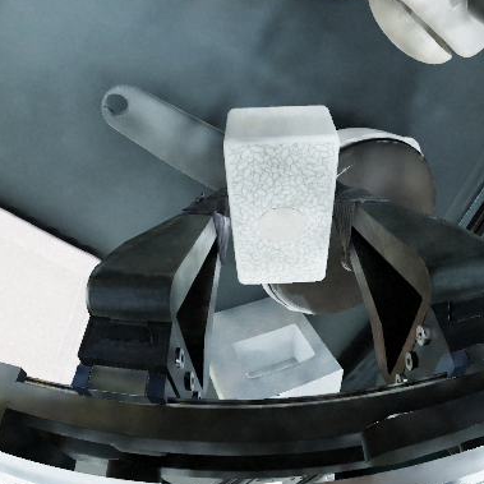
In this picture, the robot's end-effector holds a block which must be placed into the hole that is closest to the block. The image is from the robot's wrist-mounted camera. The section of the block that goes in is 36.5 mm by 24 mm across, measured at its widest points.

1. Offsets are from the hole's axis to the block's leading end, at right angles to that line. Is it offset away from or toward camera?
Toward
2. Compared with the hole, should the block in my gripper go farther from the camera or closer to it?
It should go farther from the camera.
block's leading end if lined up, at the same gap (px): (267, 252)
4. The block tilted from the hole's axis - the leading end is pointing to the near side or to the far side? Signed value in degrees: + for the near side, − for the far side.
-9
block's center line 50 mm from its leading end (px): (279, 172)
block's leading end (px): (280, 264)
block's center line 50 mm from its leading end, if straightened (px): (277, 161)
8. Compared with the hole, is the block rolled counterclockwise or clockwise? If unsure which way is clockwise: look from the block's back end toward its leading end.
clockwise
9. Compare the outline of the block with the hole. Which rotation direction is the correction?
Counterclockwise
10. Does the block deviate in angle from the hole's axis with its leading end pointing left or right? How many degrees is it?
0 degrees
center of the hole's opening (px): (273, 350)
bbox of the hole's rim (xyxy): [231, 323, 316, 380]
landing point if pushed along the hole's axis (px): (284, 361)
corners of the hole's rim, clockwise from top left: (231, 343), (295, 323), (316, 355), (248, 380)
